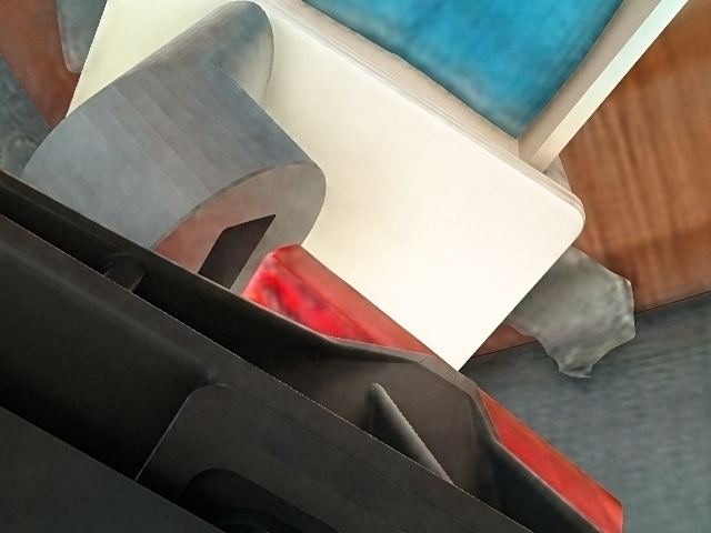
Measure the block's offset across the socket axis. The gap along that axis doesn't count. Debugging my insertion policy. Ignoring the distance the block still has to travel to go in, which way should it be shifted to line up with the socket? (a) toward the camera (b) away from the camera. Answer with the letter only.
a
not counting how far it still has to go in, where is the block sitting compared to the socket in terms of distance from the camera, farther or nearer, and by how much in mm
farther, 2.5 mm
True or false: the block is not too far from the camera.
False
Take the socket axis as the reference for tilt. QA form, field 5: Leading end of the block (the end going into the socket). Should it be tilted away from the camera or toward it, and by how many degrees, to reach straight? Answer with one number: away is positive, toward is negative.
4°
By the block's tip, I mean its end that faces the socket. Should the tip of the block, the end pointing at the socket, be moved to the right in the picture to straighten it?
Yes
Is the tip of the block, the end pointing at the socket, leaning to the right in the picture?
No
